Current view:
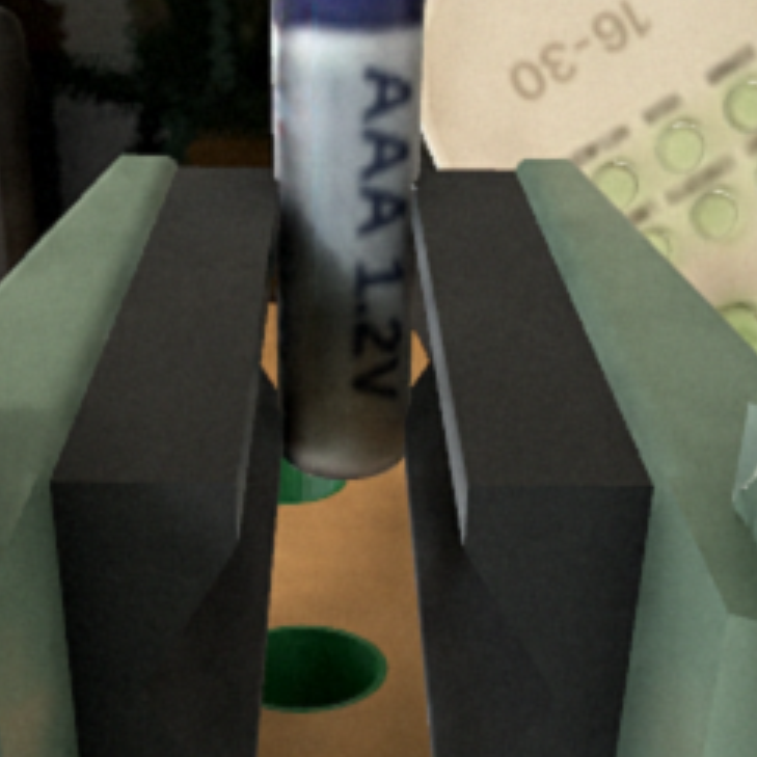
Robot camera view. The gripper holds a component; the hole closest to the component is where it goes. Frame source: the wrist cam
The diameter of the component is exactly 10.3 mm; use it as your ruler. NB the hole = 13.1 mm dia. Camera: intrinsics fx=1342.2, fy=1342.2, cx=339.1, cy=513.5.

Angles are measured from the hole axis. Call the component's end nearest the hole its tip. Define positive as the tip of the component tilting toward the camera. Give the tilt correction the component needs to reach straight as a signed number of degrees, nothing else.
5
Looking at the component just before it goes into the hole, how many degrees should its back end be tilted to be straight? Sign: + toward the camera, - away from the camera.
-5°
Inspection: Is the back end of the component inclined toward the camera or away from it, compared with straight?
The back end is inclined 5° toward the camera.
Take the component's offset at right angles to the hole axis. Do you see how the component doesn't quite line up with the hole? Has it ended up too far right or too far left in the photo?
It's ended up too far right.
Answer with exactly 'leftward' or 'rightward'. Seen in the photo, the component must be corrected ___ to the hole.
leftward
